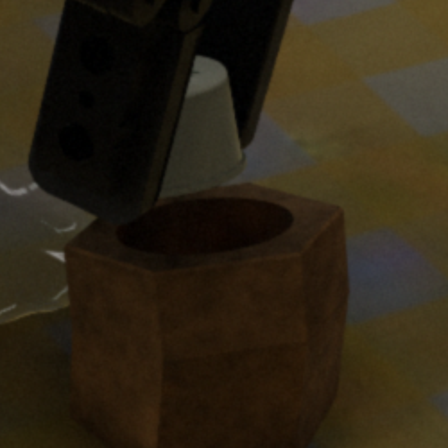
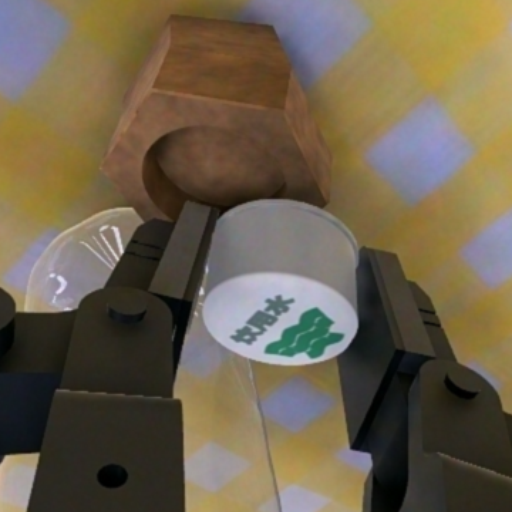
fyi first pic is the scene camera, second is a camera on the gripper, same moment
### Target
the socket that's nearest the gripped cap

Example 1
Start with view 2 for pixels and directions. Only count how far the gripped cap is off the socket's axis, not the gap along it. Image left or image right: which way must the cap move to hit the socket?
Image left
